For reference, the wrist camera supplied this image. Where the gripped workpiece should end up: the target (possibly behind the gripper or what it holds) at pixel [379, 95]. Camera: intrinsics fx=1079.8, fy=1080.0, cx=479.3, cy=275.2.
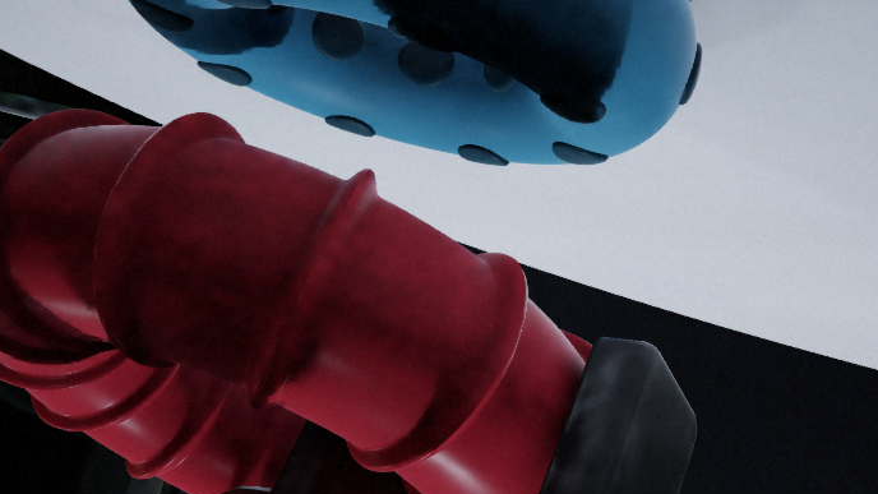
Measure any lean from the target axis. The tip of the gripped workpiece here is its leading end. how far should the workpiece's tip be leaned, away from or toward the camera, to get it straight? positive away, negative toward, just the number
-20°
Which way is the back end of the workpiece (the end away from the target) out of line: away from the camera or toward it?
Toward it
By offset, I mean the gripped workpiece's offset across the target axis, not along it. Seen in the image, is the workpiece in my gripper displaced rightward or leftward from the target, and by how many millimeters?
Rightward, 1 mm
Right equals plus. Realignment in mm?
-1 mm
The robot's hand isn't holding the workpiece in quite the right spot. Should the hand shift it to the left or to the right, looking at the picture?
It should shift it to the left.
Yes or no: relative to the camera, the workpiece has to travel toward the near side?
No
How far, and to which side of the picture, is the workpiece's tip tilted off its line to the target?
10° to the right
